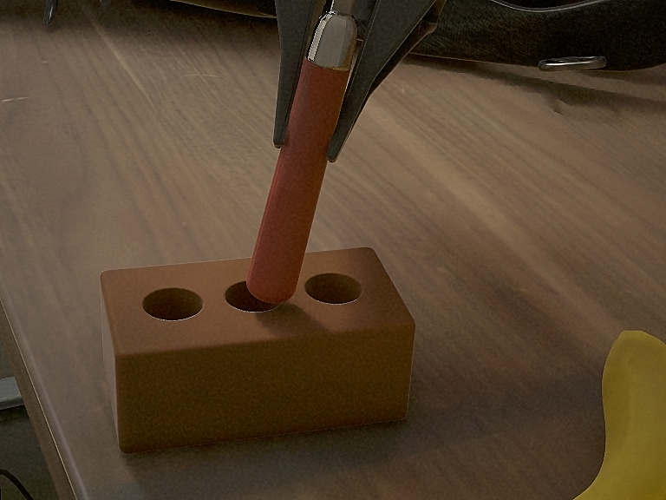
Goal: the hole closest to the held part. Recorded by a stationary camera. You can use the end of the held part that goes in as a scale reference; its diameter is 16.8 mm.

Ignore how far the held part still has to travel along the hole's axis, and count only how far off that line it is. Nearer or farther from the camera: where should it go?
farther

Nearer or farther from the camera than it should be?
nearer

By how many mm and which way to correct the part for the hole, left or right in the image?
4 mm left

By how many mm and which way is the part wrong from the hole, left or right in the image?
4 mm right

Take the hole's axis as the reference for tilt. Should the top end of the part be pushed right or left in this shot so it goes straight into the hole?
Left.

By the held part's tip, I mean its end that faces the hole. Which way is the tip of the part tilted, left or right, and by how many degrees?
Left, 10 degrees
